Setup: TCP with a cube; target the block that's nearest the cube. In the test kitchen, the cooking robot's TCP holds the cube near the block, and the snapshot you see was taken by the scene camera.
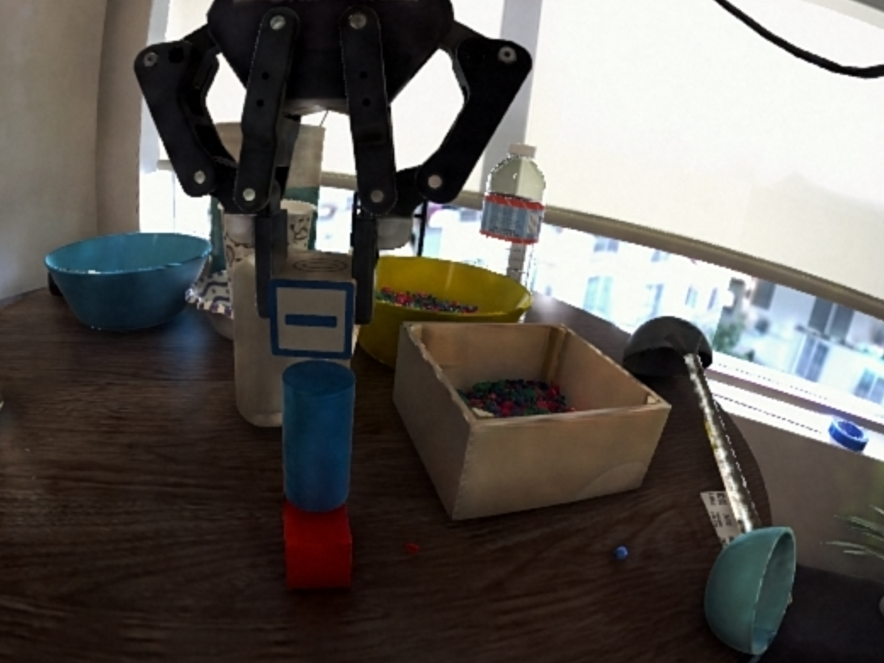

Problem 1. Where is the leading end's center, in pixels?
[319, 338]
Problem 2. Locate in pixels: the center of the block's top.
[318, 374]
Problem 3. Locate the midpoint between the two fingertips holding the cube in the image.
[318, 315]
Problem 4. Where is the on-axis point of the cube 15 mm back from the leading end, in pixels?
[318, 302]
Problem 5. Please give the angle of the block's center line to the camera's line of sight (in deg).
63
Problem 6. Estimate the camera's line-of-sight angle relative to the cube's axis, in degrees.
63
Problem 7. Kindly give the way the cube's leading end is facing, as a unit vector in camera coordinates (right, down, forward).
[-0.06, 0.88, 0.46]
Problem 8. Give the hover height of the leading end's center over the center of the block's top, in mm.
15.4
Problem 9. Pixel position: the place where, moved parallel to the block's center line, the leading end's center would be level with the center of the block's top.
[317, 374]
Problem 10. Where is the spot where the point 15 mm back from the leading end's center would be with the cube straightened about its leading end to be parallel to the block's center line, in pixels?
[320, 301]
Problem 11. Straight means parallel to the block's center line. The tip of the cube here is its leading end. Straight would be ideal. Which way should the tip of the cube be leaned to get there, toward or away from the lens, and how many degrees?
Toward the lens, 4°
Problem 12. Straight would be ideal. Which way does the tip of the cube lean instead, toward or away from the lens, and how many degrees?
Away from the lens, 4°
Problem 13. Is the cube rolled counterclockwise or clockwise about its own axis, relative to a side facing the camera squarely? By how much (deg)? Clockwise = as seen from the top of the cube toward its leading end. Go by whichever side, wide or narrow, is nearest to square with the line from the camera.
12° clockwise
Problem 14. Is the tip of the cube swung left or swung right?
It's swung right.
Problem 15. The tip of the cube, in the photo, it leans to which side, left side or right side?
right
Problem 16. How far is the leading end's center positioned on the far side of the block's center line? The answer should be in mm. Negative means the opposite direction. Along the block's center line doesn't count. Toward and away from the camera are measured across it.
0.2
